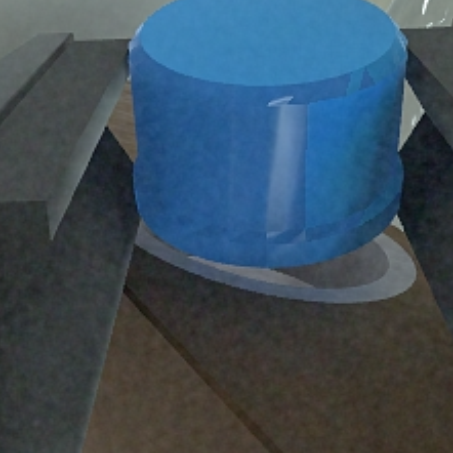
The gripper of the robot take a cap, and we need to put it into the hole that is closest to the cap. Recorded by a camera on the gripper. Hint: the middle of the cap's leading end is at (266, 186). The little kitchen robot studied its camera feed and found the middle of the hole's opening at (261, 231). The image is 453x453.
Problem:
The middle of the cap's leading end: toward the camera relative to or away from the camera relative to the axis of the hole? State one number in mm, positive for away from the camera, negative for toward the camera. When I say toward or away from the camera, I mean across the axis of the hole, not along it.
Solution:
-15.0

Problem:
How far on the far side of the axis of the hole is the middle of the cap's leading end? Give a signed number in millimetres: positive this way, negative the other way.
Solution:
-15.0

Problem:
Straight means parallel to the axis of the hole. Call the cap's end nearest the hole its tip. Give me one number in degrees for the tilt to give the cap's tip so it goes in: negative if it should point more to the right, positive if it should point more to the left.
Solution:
+11°

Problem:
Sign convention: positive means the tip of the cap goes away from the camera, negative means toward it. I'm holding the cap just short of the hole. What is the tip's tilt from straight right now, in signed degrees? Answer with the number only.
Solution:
18

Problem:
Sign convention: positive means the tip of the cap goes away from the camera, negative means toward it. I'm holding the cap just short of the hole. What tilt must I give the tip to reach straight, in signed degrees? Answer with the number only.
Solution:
-18
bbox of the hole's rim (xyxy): [133, 185, 389, 288]
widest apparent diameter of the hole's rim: 262 px
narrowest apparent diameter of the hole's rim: 85 px
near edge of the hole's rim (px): (250, 278)
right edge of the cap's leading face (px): (401, 195)
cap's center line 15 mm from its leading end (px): (266, 76)
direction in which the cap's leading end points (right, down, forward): [0.04, 0.82, 0.57]
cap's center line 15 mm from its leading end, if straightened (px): (295, 67)
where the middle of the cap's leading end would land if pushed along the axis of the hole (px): (247, 266)
